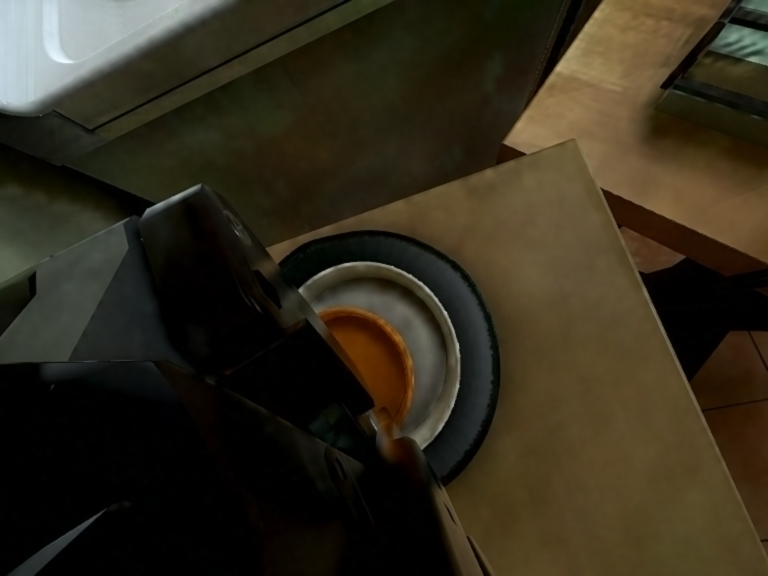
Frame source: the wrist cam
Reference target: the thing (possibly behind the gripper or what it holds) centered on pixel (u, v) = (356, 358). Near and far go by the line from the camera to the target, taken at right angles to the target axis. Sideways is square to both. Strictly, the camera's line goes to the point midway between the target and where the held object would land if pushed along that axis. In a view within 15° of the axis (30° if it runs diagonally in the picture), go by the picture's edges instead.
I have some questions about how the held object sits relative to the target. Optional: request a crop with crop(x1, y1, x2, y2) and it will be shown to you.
crop(180, 120, 610, 550)
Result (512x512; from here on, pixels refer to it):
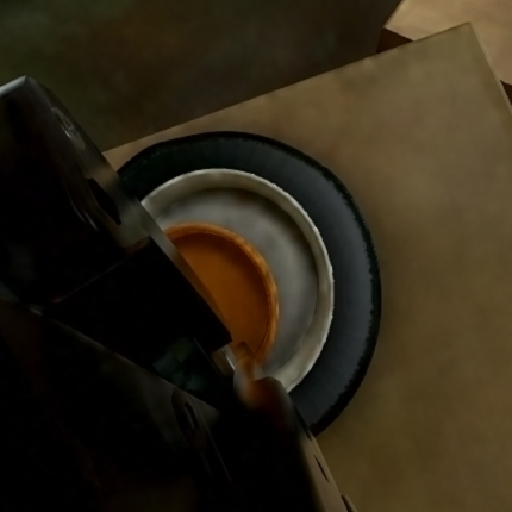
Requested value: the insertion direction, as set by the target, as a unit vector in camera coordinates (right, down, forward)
[0.22, 0.13, 0.97]
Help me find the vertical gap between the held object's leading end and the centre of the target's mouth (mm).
5
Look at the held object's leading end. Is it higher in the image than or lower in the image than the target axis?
lower
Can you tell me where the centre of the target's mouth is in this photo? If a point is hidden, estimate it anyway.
(210, 284)
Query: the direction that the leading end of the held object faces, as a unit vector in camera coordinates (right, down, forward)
[0.24, 0.12, 0.96]
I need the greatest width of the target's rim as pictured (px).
232
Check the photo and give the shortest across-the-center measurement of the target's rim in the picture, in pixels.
215
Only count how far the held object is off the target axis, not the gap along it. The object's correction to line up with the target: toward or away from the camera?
Toward
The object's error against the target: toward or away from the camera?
Away
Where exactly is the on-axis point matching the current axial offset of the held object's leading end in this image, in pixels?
(206, 285)
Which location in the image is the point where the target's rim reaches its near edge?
(313, 235)
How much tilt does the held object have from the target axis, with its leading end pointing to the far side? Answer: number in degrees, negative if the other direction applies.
-1
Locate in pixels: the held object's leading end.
(203, 302)
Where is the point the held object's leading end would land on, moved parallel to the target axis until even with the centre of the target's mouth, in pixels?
(207, 300)
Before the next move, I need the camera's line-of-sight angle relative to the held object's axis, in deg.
23
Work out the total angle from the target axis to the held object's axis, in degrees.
1
